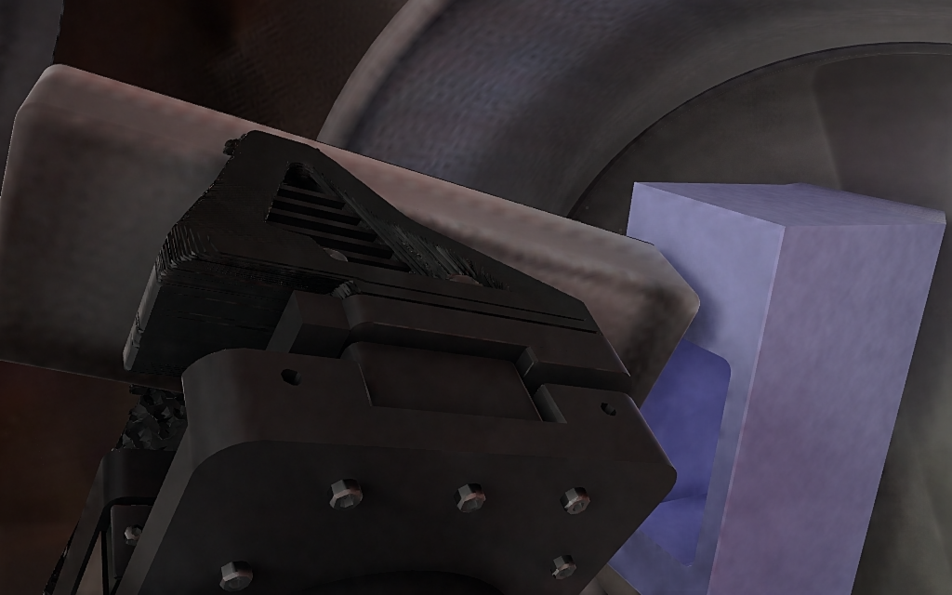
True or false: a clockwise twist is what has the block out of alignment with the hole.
True
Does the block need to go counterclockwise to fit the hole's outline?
Yes
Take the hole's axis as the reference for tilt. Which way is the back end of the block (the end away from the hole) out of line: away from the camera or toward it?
Away from the camera
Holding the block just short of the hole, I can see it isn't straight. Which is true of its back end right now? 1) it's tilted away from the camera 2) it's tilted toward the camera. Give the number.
1
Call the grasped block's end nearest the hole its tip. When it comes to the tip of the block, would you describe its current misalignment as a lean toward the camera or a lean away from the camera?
Toward
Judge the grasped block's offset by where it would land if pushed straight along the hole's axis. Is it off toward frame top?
Yes
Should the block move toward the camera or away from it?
away
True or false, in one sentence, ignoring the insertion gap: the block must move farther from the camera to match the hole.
True, it must move farther from the camera.
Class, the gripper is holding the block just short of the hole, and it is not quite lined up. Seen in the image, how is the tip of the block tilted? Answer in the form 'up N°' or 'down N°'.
down 16.8°
